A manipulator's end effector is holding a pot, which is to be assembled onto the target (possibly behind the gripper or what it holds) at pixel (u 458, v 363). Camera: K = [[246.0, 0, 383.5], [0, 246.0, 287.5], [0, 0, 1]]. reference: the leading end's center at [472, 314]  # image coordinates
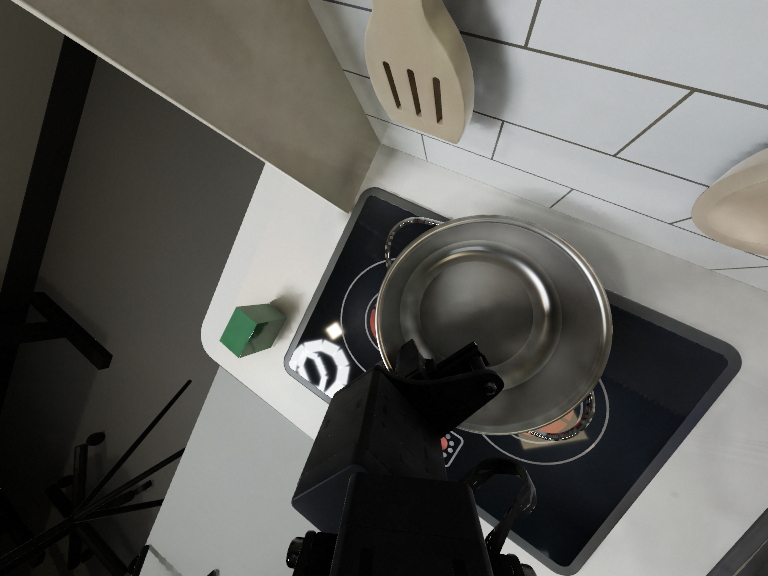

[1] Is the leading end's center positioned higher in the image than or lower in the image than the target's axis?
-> Higher

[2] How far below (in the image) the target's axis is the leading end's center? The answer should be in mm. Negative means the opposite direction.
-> -38.8

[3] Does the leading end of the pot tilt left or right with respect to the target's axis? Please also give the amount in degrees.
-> 0 degrees

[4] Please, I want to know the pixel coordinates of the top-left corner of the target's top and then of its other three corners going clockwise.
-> [369, 192], [733, 359], [566, 571], [286, 365]

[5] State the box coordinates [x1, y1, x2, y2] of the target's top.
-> [286, 192, 733, 571]

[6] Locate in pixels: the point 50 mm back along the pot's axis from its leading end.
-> [478, 323]

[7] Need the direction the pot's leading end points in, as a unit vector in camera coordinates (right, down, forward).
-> [0.28, 0.00, 0.96]

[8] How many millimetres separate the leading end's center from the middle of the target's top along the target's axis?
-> Can't tell exactly from this far: probably 0 to 11 mm. A closer look would settle it.

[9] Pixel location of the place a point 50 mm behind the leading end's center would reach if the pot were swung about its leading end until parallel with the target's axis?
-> [478, 325]

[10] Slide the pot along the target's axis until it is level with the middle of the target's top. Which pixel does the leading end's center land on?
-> [472, 314]

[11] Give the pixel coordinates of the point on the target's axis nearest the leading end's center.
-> [458, 364]
